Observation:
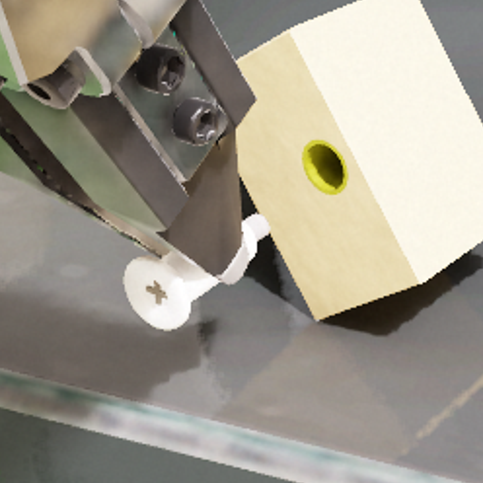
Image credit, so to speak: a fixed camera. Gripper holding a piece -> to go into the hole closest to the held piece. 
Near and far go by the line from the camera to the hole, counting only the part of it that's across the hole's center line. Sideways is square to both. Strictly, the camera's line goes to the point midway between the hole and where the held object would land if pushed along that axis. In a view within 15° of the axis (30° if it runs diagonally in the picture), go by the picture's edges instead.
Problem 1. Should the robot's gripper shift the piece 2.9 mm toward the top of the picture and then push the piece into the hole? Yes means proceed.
No. Swing the piece's rear end 3.3 degrees toward the top of the picture and 4.2 degrees further from the camera, pivoting on its leading end. Then make that move, and slide it straight in.

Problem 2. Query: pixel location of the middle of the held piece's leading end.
[261, 223]

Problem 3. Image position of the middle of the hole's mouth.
[324, 167]

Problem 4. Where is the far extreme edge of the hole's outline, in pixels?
[310, 175]

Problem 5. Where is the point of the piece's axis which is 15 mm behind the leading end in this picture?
[194, 268]

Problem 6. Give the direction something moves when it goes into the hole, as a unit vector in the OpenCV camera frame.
[0.52, -0.33, 0.79]

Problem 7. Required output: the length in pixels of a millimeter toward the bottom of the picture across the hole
6.2

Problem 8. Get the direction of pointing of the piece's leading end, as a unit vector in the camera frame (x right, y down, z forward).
[0.44, -0.35, 0.83]

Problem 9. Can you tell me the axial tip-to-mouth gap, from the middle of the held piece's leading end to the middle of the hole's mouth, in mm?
16.3

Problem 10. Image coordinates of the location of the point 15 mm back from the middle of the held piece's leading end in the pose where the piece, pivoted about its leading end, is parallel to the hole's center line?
[187, 265]

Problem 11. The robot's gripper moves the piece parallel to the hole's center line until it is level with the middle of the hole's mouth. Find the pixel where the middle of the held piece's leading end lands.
[331, 183]
